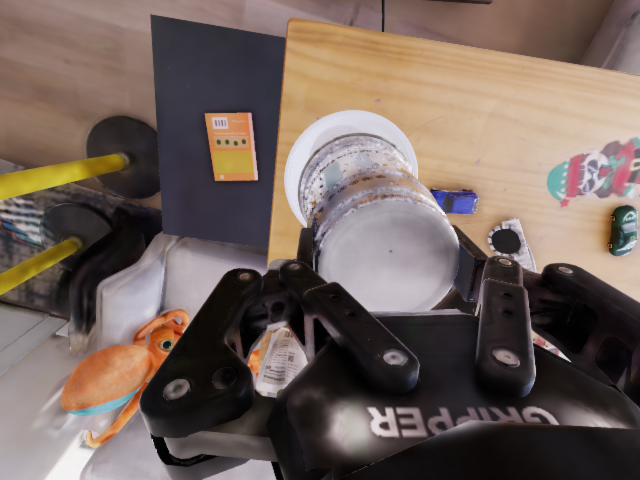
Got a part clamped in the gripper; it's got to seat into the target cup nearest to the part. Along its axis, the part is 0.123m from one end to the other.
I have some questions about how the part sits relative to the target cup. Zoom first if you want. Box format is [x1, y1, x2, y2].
[210, 30, 490, 310]
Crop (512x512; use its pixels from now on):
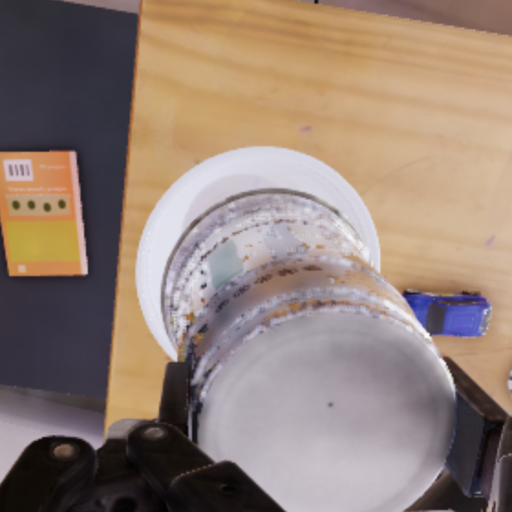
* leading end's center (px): (267, 300)
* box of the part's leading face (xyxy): [160, 187, 375, 397]
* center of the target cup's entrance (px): (257, 279)
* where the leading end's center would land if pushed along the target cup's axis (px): (263, 289)
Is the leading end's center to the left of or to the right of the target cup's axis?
right
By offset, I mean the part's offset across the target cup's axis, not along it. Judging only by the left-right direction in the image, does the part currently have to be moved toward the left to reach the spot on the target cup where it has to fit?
Yes
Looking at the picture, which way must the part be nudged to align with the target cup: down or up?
Up
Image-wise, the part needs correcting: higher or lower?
Higher
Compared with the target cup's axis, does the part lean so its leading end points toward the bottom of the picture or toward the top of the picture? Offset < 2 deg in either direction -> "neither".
neither
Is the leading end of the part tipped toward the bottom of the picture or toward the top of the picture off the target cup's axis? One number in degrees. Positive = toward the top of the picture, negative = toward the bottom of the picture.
1
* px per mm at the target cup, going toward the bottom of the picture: 2.1
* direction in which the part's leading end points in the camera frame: [0.00, -0.41, 0.91]
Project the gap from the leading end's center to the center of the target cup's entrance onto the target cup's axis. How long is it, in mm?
Hard to tell from nearly end-on: roughly 8 to 36 mm. A look from the side would settle it.
